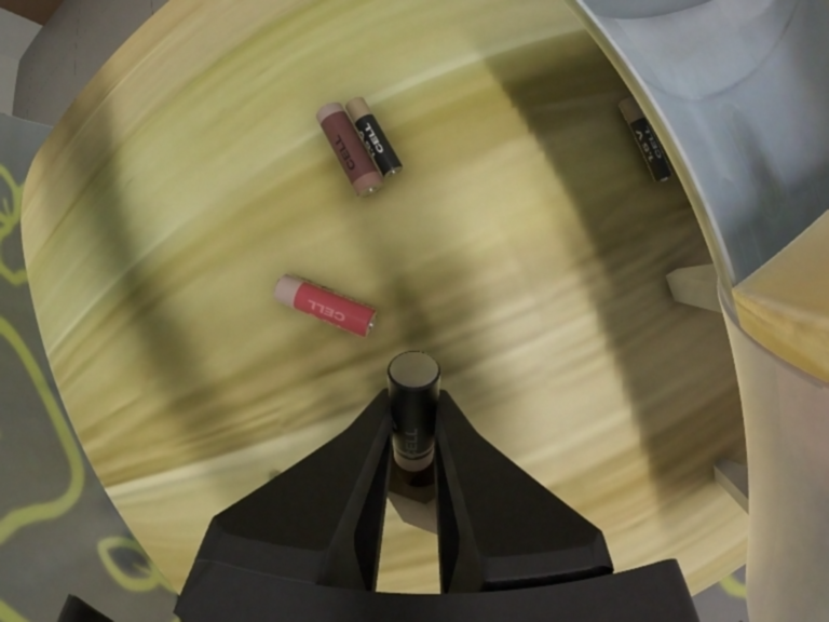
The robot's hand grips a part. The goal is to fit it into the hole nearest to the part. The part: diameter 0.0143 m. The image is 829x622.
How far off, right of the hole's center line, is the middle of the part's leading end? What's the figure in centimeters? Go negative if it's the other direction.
-0.18
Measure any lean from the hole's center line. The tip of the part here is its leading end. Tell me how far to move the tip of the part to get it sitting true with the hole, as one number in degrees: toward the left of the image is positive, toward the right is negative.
-10°
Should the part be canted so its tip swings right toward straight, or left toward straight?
Right
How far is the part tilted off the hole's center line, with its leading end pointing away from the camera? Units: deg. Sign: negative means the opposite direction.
+7
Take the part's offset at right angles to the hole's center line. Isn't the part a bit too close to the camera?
No
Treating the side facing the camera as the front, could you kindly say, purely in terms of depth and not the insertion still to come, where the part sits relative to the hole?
Behind it
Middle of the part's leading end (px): (413, 456)
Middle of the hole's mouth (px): (421, 463)
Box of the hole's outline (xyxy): [395, 441, 448, 487]
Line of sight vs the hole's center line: 32 degrees
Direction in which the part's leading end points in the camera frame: [0.00, 0.77, 0.64]
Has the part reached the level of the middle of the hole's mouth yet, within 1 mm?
Yes
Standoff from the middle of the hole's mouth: 0.08 cm
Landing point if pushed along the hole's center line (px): (414, 457)
